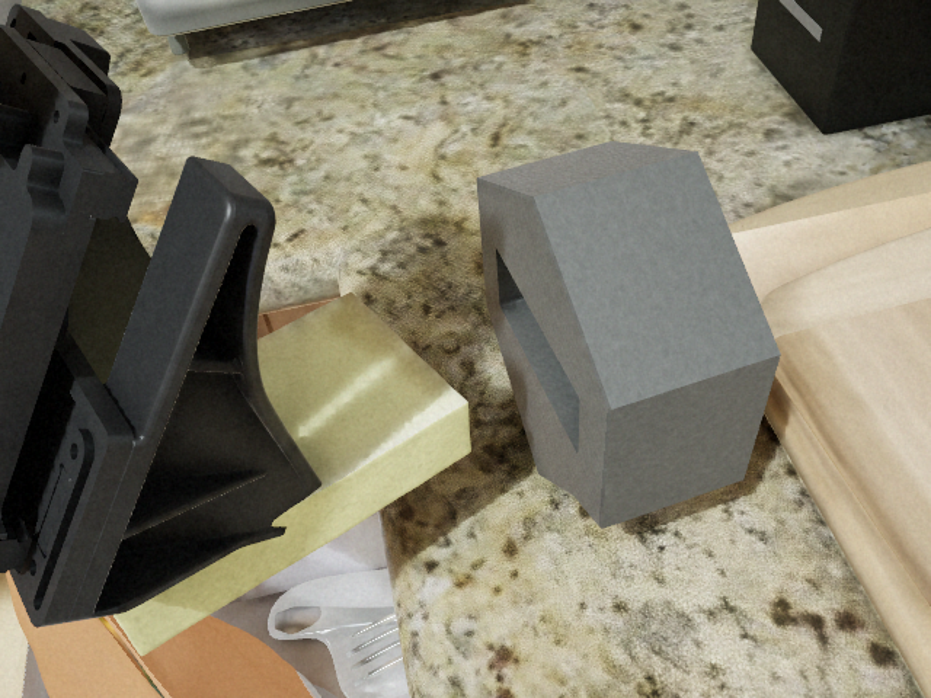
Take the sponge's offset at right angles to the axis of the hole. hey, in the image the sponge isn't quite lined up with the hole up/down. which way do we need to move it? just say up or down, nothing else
down
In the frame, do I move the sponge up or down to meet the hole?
down
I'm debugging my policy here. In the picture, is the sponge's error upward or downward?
Upward
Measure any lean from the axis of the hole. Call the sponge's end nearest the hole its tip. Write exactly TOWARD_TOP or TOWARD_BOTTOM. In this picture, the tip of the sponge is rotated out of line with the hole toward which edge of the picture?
TOWARD_TOP
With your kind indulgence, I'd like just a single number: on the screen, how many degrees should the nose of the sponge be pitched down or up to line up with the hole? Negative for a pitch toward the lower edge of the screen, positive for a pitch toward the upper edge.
-12°
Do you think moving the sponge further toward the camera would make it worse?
No
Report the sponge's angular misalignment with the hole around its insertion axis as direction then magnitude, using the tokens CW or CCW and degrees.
CCW 3
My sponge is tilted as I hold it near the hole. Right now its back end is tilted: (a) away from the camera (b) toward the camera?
b
